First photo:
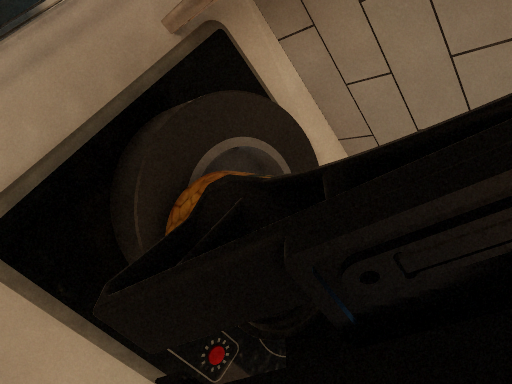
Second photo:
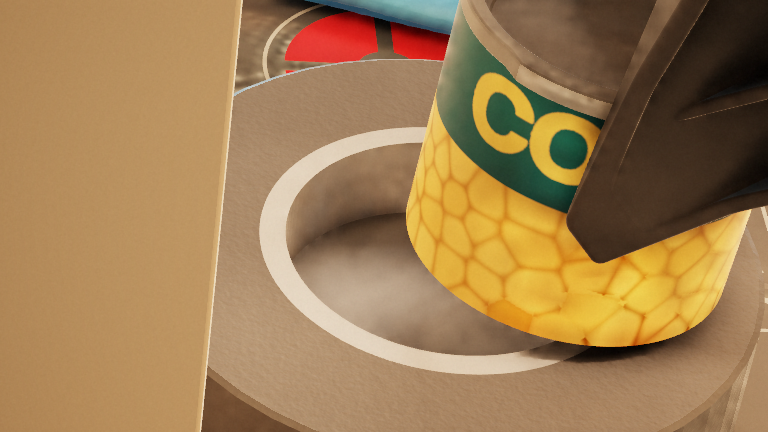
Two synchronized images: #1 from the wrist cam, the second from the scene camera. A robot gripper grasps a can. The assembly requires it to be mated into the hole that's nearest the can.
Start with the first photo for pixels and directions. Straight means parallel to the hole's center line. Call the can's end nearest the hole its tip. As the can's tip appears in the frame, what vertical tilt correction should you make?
Tip tilted down

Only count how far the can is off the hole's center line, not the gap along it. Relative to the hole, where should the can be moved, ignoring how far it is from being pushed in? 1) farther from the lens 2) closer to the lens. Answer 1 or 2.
1

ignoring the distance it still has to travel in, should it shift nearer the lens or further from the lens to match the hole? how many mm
further from the lens, 15.2 mm

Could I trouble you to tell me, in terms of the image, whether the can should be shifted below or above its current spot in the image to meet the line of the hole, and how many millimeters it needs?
Above, 16.7 mm

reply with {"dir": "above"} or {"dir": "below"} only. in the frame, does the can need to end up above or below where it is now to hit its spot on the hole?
{"dir": "above"}
